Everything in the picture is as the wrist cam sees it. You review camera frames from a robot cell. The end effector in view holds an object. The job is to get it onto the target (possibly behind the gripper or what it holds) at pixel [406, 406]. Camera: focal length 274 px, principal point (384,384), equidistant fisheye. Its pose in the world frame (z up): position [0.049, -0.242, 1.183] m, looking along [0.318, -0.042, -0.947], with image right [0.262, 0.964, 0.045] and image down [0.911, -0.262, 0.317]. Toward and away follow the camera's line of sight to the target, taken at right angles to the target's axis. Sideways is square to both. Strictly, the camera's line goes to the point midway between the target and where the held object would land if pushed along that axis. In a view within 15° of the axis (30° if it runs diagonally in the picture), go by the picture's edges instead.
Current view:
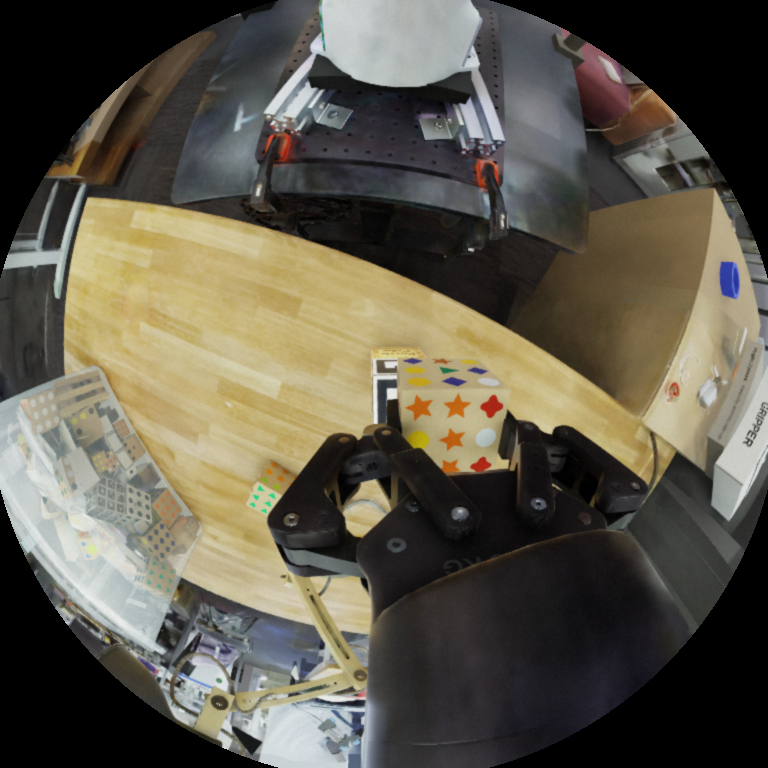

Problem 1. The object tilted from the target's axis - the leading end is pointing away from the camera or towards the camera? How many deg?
towards, 0.1°
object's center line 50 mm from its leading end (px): (450,432)
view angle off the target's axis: 24.3°
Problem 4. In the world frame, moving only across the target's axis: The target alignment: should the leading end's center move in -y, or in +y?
-y
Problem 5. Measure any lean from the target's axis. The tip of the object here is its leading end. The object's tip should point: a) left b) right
a
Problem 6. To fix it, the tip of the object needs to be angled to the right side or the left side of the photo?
It needs to be angled to the left side.
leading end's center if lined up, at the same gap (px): (411,423)
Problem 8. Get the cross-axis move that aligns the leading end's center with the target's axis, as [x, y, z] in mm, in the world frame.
[15.2, -22.3, 0.0]
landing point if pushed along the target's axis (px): (427,382)
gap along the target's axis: 32 mm
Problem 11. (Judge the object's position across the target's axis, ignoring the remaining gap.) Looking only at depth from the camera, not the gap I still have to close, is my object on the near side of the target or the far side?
It's on the near side.
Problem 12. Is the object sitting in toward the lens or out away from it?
in
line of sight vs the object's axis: 24.9°
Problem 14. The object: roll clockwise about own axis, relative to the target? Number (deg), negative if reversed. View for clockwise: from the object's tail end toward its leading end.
0.1
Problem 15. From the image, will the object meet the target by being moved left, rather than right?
Yes
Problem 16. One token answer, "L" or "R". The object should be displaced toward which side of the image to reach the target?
L
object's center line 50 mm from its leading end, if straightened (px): (456,429)
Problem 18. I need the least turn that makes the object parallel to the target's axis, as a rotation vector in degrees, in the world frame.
[-4, -1, 0]
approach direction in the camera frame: [-0.05, -0.32, 0.95]
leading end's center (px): (436,396)
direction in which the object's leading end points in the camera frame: [0.02, -0.35, 0.94]
